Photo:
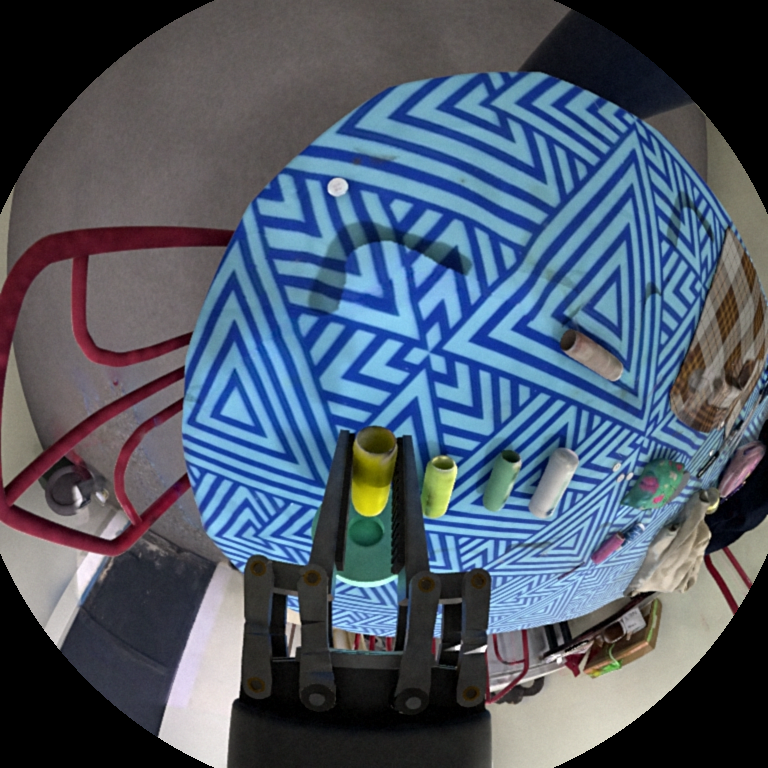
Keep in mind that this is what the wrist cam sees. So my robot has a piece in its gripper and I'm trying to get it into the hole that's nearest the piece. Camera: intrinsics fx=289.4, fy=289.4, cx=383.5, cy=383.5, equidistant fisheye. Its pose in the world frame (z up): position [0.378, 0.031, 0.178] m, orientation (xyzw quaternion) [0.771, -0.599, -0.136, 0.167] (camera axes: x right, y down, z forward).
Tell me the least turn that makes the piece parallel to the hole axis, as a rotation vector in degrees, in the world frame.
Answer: [0, -5, 3]

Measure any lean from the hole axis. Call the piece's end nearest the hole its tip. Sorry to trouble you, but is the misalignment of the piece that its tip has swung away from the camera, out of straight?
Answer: No

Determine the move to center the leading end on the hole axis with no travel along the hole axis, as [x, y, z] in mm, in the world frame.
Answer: [-2.0, 1.6, 5.5]

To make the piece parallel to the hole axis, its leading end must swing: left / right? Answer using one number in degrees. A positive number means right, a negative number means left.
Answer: 4

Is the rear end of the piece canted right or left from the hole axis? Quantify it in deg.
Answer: 4° right

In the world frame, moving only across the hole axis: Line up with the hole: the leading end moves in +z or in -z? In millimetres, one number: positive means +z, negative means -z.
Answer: 5.5

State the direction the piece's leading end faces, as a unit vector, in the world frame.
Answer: [-0.97, -0.14, -0.20]

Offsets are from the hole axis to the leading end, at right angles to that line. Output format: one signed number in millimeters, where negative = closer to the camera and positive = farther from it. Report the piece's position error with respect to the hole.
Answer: 5.5

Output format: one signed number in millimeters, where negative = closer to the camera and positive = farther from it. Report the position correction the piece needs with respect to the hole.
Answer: -5.5

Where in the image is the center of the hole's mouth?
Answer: [365, 529]

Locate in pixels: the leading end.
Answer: [368, 503]

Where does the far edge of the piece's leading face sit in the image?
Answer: [368, 490]

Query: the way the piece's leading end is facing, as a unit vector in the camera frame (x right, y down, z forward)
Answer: [-0.10, 0.80, 0.59]

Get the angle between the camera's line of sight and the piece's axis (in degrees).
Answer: 30

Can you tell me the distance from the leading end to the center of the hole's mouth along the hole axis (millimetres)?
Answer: 32.3

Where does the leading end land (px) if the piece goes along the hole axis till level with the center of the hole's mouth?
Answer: [369, 522]

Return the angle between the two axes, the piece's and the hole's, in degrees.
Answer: 6
